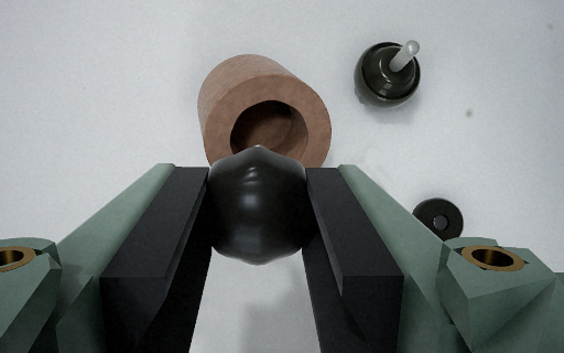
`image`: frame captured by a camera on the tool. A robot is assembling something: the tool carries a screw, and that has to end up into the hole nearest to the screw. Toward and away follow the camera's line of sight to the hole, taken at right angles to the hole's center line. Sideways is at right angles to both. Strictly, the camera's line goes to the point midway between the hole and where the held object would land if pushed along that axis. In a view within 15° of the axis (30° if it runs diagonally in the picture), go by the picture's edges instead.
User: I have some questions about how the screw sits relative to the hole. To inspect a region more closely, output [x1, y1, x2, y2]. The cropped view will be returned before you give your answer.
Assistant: [150, 40, 340, 230]
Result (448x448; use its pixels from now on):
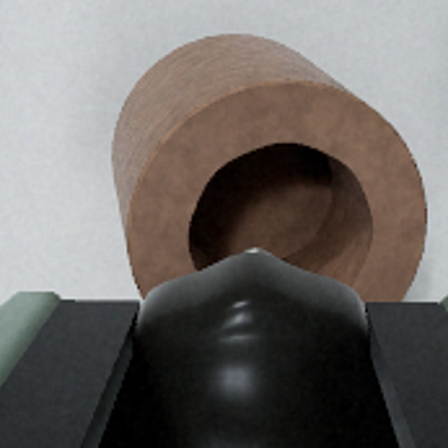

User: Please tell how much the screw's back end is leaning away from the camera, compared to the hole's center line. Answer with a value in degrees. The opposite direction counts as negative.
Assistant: 0

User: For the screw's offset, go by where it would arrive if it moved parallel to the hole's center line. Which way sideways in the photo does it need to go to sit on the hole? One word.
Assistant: right

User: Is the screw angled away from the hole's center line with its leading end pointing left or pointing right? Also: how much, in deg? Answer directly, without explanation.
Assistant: right, 12 degrees

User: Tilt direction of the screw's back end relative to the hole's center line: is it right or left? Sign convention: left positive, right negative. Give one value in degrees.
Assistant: 12

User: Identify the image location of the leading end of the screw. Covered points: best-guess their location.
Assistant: (255, 270)

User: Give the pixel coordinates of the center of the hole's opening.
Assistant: (282, 236)

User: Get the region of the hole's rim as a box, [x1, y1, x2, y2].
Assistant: [187, 142, 373, 323]

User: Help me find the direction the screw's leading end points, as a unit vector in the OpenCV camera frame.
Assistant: [-0.04, -0.48, 0.88]

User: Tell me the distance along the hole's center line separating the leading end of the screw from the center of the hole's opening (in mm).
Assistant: 7 mm

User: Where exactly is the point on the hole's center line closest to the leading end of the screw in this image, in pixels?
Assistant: (293, 253)

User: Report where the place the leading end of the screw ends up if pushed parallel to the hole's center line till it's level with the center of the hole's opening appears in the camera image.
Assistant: (246, 252)
